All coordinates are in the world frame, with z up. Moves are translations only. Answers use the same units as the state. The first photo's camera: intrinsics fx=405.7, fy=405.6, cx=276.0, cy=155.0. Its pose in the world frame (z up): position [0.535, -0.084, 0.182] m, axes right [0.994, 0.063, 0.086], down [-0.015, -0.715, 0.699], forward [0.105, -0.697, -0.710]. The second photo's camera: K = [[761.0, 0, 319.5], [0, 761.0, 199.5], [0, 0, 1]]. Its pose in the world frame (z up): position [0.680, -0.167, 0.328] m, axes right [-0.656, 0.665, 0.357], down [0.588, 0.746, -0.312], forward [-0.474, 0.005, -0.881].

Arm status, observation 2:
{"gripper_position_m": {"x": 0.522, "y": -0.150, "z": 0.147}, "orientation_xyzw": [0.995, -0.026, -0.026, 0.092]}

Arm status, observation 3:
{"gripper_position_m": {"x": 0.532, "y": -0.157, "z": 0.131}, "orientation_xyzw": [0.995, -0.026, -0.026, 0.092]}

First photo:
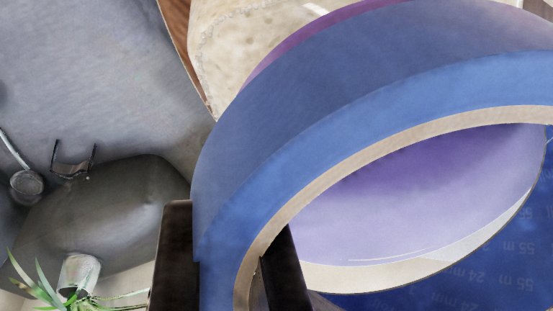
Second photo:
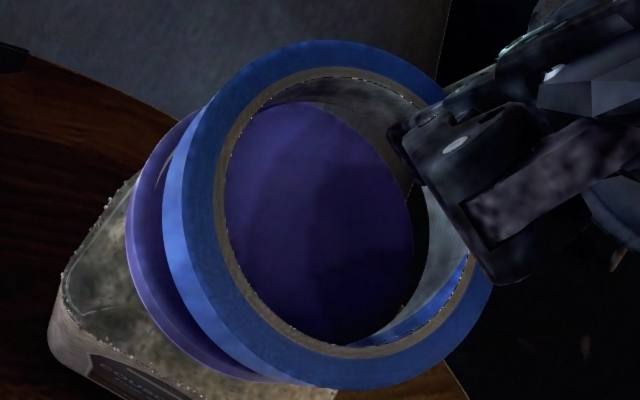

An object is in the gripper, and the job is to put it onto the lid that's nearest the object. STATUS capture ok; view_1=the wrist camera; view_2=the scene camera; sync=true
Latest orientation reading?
[0.995, -0.026, -0.026, 0.092]

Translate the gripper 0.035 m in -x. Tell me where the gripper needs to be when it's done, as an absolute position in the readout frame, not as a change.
{"x": 0.497, "y": -0.157, "z": 0.131}

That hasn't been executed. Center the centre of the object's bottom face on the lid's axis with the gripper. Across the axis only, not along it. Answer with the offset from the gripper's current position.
{"x": 0.005, "y": -0.007, "z": 0.000}

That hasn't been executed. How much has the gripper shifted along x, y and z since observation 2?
{"x": 0.010, "y": -0.007, "z": -0.016}
